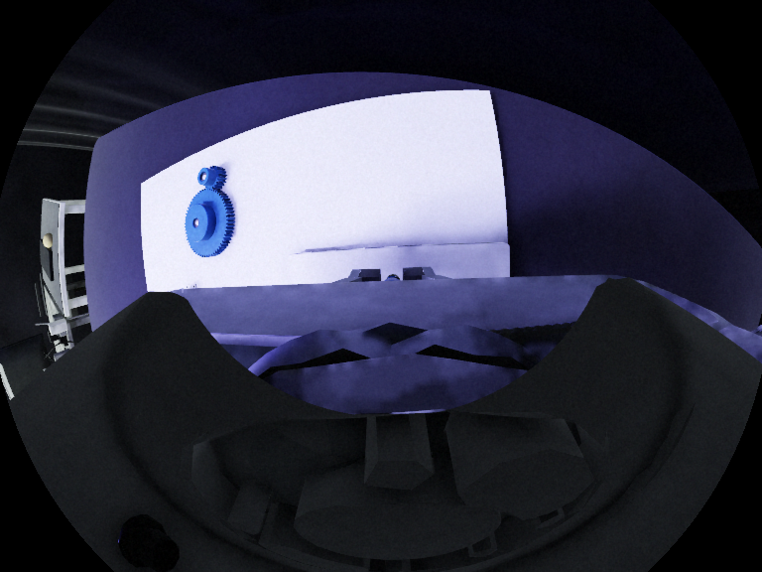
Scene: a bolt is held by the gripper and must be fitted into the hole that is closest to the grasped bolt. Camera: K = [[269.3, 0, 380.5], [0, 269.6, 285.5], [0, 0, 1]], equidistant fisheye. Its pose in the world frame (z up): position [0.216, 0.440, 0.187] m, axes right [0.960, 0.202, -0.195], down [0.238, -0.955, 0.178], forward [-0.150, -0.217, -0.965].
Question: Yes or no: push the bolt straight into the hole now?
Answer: No. Tilt the bolt's back end 8 degrees left, pivoting on its leading end. Move the bolt 1.7 mm left and 1.6 mm down in the image. Then guide it straight in.
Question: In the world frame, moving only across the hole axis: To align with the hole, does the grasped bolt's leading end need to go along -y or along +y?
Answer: -y
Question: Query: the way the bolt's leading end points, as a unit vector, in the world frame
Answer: [-0.14, 0.00, -0.99]
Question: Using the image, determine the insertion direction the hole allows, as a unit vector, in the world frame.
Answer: [0.00, 0.00, -1.00]
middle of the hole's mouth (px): (393, 281)
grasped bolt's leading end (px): (393, 281)
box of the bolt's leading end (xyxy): [386, 275, 399, 288]
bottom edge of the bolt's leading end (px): (392, 288)
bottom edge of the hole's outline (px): (393, 288)
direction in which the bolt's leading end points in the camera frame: [0.06, -0.21, 0.98]
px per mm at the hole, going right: 1.6
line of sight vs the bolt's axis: 11 degrees
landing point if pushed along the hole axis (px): (395, 278)
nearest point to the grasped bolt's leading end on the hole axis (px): (390, 284)
